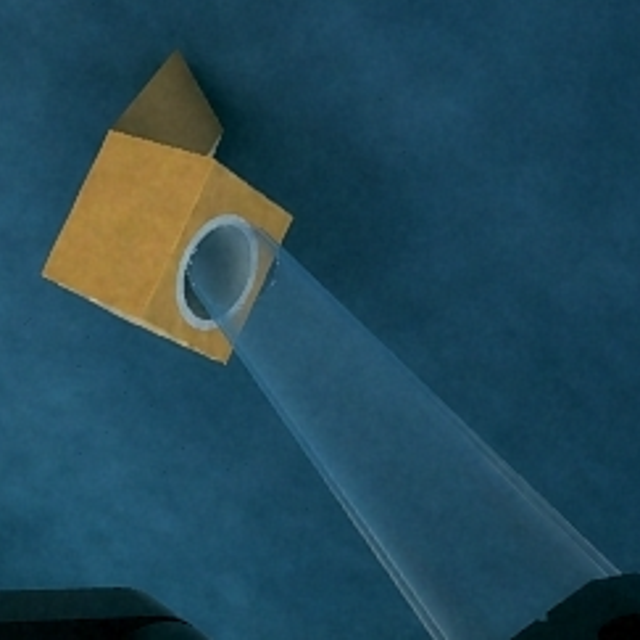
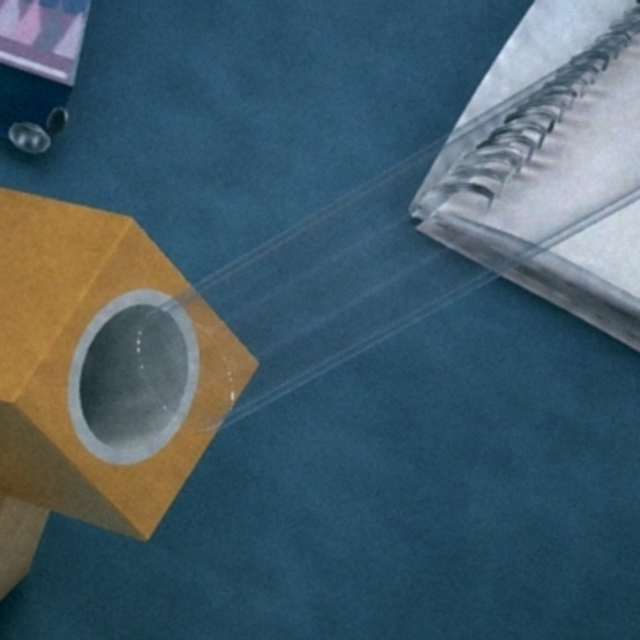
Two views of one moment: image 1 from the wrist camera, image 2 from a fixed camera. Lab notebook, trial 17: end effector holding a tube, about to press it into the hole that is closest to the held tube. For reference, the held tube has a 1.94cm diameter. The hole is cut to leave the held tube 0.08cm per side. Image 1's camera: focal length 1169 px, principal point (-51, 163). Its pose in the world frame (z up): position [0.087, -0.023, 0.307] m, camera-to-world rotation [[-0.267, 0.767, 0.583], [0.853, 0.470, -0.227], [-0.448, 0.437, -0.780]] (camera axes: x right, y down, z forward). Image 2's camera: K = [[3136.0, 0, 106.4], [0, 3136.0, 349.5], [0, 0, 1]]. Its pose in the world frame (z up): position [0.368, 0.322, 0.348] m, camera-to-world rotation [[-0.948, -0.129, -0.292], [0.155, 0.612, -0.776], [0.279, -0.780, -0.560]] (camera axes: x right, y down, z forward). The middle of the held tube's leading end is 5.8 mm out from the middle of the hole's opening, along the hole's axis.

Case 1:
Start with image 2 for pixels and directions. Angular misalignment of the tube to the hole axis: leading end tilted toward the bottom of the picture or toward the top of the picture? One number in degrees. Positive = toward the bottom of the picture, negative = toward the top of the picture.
34
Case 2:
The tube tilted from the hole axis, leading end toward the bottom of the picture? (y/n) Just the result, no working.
yes
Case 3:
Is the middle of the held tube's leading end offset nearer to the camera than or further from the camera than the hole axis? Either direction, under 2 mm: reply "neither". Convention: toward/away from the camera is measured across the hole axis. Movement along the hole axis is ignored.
further
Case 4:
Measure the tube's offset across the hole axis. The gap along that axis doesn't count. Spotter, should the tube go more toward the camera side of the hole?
Yes
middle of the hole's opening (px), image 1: (218, 272)
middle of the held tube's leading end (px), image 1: (233, 265)
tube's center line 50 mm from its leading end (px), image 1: (311, 357)
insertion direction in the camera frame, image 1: [-0.58, -0.21, 0.79]
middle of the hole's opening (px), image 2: (134, 377)
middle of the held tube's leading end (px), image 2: (184, 371)
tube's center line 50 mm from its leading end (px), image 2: (448, 219)
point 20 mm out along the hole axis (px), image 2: (233, 405)
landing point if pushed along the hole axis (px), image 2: (155, 363)
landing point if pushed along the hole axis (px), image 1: (212, 258)
